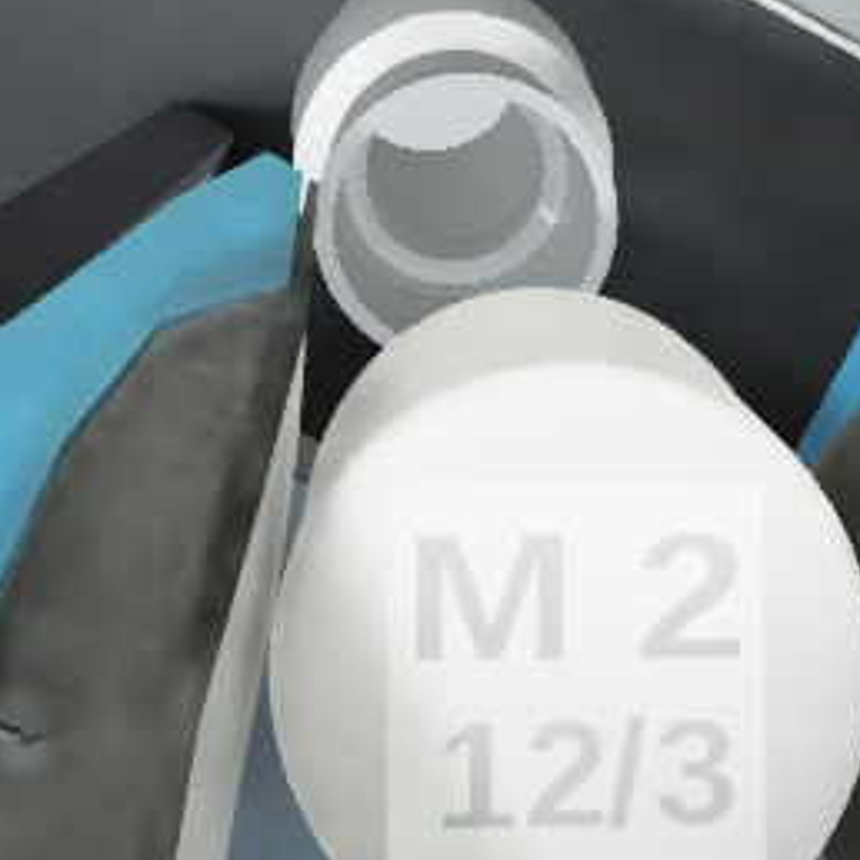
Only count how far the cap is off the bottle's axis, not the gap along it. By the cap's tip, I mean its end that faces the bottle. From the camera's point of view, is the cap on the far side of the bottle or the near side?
The far side

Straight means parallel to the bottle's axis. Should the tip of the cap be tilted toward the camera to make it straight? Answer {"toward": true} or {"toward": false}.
{"toward": true}

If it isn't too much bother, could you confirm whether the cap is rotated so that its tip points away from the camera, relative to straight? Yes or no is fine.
Yes
